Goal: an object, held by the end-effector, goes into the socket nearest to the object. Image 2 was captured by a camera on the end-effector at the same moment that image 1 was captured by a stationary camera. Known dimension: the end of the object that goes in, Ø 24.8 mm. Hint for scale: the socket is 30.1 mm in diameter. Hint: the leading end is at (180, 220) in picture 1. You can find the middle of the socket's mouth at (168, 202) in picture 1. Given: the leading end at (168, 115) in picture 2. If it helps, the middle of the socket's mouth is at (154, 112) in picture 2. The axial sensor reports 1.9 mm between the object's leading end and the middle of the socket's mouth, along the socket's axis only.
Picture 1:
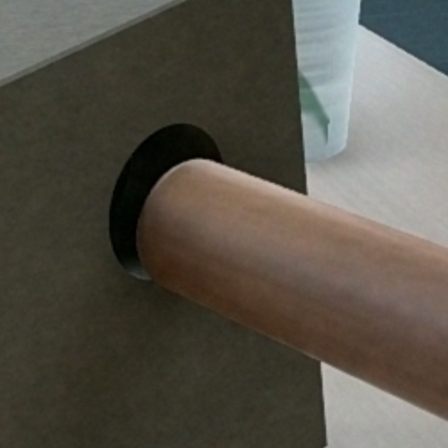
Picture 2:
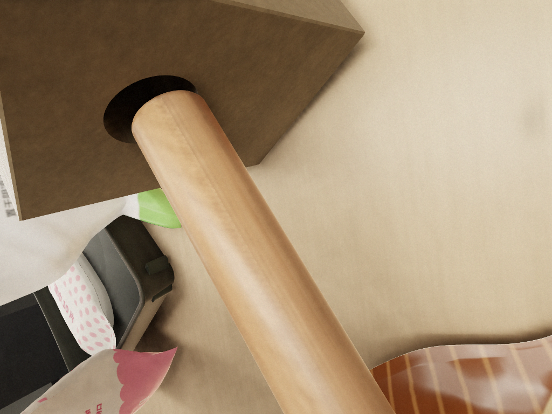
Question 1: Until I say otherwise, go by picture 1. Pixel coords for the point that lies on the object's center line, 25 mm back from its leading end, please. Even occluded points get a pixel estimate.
(282, 263)

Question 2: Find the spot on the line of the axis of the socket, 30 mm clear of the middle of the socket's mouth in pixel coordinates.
(294, 250)

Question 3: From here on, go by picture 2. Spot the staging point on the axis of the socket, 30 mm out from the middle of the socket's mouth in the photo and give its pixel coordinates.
(199, 191)

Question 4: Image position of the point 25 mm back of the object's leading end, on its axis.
(205, 180)

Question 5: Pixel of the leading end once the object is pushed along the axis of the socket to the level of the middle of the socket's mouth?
(165, 110)

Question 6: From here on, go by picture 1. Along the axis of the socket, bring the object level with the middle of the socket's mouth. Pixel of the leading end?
(172, 217)

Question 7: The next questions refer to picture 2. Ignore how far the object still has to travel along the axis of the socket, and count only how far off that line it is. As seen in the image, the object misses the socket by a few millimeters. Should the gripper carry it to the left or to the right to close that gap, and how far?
To the left, 3 mm

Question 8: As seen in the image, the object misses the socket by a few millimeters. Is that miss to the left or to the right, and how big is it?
To the right, 3 mm

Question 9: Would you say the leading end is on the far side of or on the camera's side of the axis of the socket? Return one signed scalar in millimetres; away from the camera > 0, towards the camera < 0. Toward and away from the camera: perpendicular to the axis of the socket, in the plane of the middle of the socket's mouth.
1

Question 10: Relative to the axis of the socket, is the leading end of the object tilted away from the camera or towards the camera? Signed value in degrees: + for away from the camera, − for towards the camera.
-1

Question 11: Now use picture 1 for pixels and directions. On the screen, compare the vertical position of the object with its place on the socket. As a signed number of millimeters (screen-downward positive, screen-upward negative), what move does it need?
-2 mm

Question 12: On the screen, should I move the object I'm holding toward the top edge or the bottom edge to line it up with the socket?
top
